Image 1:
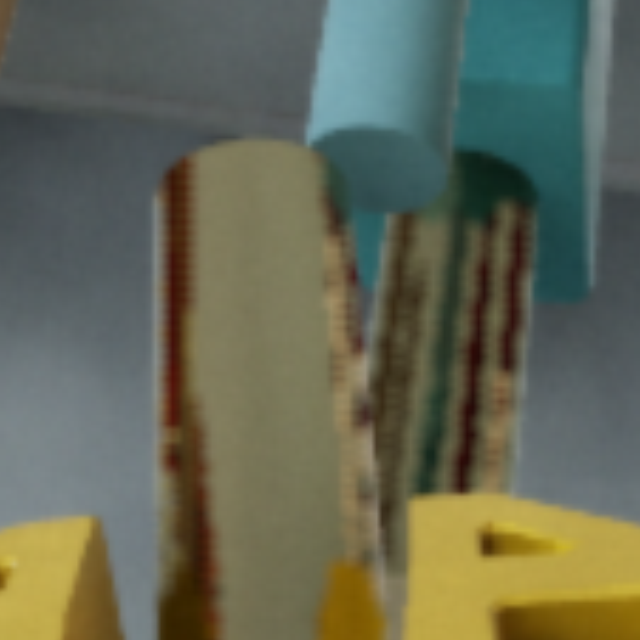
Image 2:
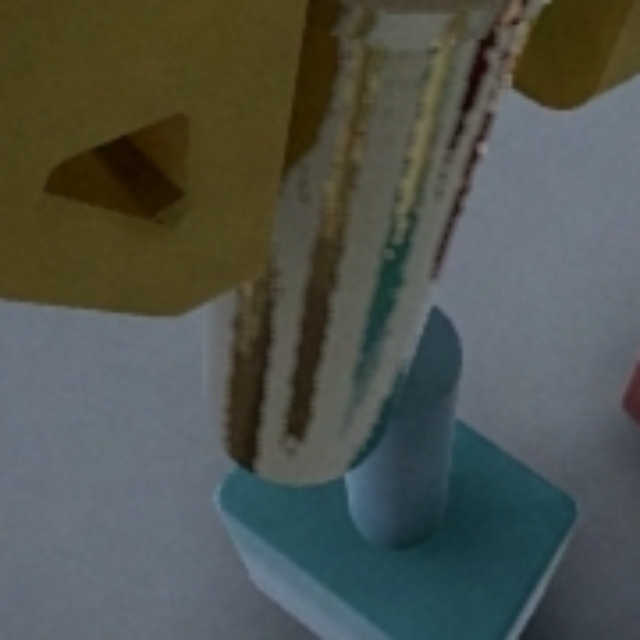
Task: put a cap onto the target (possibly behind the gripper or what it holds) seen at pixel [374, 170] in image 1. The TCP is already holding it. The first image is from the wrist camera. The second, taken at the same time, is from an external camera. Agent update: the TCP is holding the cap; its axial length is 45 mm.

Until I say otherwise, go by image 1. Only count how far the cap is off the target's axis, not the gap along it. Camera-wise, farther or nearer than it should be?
Farther
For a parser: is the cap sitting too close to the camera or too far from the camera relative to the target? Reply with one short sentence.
It is too far from the camera.
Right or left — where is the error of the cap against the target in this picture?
Left
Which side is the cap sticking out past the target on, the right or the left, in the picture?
left
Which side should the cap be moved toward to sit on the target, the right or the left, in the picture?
right
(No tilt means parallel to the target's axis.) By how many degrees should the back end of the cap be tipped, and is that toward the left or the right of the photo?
10.0°, toward the left.
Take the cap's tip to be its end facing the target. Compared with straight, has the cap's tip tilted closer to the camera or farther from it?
Farther from the camera.
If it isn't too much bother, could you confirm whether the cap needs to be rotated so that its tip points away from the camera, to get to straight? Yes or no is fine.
No
